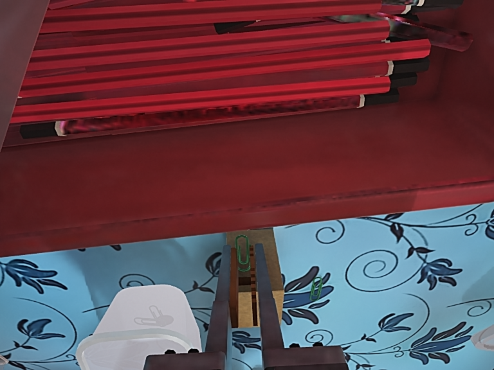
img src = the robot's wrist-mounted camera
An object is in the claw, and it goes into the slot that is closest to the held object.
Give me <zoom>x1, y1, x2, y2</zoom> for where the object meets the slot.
<zoom>200, 210, 300, 310</zoom>
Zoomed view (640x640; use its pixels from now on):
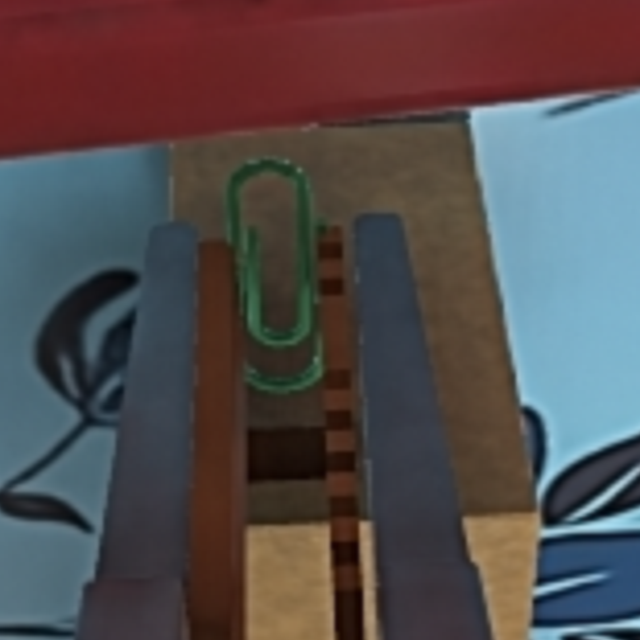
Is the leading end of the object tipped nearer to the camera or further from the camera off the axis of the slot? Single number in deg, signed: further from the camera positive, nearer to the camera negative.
4
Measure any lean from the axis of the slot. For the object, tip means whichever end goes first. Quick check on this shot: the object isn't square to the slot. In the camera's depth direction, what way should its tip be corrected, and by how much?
Toward the camera, 4°
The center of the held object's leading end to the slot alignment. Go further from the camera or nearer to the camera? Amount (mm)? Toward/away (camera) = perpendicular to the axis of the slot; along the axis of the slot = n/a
Nearer, 1.9 mm
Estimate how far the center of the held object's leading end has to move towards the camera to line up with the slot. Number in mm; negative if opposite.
1.9
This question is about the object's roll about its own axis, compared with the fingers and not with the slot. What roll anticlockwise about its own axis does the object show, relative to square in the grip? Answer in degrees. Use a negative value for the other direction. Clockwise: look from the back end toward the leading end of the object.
-1
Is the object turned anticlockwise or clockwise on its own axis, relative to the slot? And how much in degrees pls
Clockwise, 3°
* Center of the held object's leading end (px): (281, 389)
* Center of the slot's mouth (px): (286, 453)
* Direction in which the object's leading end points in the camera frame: [0.01, 0.78, 0.62]
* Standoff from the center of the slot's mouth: 6.3 mm
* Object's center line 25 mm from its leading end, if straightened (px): (279, 182)
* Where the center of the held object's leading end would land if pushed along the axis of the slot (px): (281, 436)
